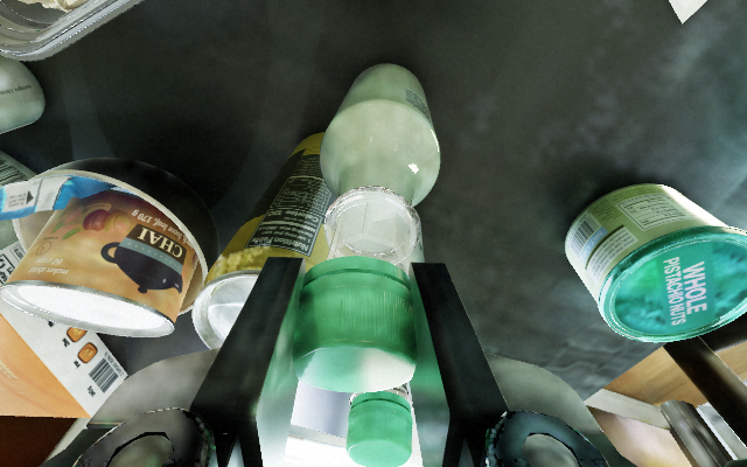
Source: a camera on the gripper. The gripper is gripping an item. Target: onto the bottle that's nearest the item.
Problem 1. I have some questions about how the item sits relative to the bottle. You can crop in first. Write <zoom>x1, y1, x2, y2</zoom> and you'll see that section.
<zoom>240, 170, 500, 430</zoom>
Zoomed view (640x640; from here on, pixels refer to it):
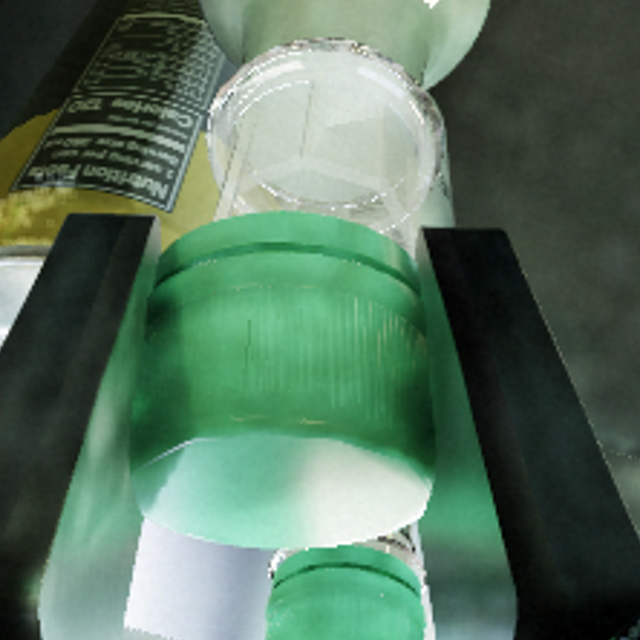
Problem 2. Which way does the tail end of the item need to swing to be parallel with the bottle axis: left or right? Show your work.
Leading end at [287, 296]
10 mm back along its center line: [284, 398]
If it were straight, that would be at [275, 382]
The difference has a component of 10.7 px right
At about 12.25 px/mm, that's 10.7 / 12.25 = 0.9 mm
Its tail end leans asin(0.9 / 10) = 5° that way, so its leading end points left
=> left
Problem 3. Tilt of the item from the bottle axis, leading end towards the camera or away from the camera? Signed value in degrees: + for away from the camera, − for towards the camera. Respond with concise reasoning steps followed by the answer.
If it were straight, the item would be seen about 44° from end-on
It's seen about 57° from end-on
Its tail end leans 57 - 44 = 13° away from the camera, so its leading end points towards the camera
=> -13
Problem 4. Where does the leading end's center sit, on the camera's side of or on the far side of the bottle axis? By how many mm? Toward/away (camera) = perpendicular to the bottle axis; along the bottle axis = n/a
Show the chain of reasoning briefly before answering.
Leading end at [287, 296], bottle at [312, 245]
Gap along the axis ≈ 6.9 mm
Pushed straight on, it lands at [294, 247]
Its miss has a component of 4.5 px away from the camera
Scale that way ≈ 7.91 px/mm
Offset = 4.5 / 7.91 = 0.6 mm
=> far side, 0.6 mm
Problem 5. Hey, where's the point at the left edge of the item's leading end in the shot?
[147, 288]
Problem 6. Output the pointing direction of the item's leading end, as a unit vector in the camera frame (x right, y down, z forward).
[0.00, -0.73, 0.68]
